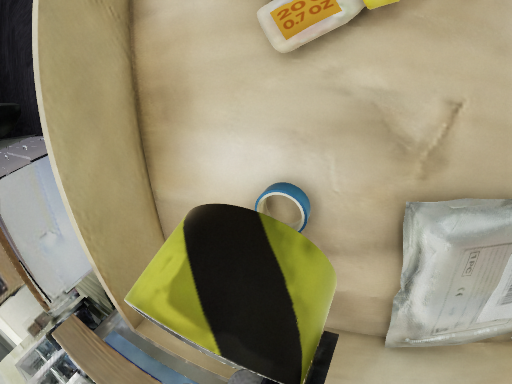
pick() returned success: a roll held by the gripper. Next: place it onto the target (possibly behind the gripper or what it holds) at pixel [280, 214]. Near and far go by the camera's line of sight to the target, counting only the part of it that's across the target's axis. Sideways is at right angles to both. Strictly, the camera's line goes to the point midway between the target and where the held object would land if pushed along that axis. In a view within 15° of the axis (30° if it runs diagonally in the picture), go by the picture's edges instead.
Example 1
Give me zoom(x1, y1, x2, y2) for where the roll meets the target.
zoom(110, 114, 380, 384)
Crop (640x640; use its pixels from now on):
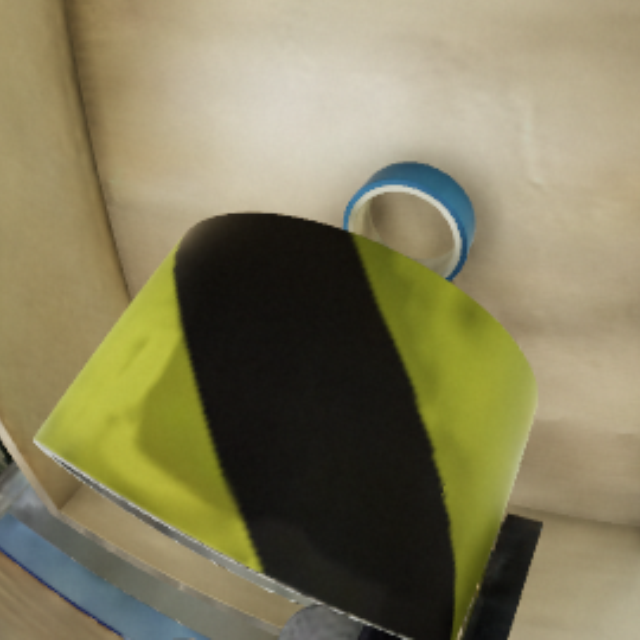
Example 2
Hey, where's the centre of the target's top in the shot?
[403, 239]
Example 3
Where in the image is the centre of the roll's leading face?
[344, 353]
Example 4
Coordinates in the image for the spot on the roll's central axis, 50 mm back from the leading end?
[235, 556]
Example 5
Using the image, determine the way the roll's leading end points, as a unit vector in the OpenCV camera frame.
[0.40, -0.65, 0.64]
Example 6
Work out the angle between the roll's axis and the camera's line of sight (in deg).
65 degrees
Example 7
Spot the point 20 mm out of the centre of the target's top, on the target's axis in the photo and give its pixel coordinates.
[376, 281]
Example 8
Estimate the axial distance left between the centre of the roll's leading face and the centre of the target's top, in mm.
37.2 mm
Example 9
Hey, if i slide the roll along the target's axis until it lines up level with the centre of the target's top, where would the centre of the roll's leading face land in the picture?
[397, 263]
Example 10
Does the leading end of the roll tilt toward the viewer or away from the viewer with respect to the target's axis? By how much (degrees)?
toward, 16 degrees
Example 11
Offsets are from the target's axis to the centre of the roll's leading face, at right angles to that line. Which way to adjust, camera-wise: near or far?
Near.
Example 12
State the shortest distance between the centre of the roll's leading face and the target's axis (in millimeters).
8.2 mm
